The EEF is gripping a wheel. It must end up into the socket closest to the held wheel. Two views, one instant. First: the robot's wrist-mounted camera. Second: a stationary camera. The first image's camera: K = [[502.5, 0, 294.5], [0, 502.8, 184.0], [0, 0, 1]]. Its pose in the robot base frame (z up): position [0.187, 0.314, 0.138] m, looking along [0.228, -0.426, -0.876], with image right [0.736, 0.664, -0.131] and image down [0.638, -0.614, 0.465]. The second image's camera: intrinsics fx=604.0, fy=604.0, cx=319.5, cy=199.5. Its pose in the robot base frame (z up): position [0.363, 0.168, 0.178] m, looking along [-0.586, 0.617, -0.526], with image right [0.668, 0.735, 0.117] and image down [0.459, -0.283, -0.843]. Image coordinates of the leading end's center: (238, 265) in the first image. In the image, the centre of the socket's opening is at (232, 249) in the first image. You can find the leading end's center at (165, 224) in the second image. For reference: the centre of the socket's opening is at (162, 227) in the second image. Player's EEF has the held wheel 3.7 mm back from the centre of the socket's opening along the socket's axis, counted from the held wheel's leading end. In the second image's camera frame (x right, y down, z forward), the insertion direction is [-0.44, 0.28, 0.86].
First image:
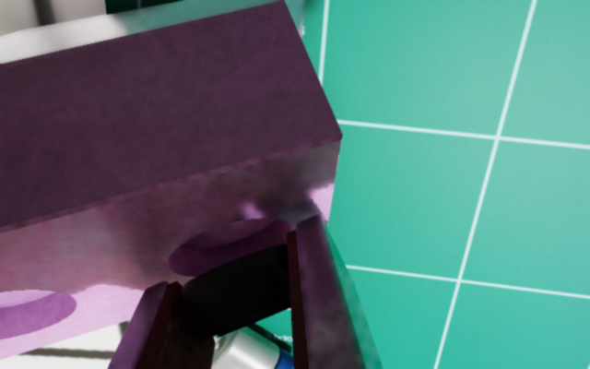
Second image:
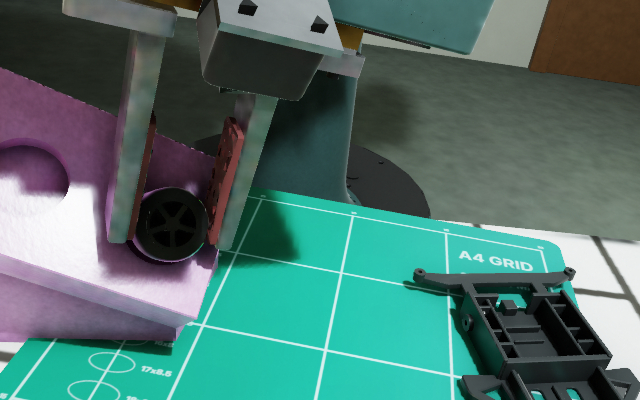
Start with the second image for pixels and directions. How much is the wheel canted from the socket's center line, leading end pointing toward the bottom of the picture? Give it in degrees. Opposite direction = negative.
-14
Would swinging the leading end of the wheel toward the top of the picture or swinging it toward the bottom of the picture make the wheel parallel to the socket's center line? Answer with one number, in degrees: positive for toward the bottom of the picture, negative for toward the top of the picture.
14
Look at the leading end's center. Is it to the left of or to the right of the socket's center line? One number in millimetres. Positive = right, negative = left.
0.2
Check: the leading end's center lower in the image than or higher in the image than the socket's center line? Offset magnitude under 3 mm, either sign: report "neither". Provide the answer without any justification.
neither
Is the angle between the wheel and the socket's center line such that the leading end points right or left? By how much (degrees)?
Left, 1 degree
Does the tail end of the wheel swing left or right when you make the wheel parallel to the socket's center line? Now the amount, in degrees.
Left, 1 degree
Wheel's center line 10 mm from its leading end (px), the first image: (255, 312)
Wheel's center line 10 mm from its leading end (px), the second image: (172, 224)
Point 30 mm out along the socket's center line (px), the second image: (183, 203)
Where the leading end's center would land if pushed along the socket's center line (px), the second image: (163, 227)
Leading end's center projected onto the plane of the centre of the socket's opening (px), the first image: (233, 249)
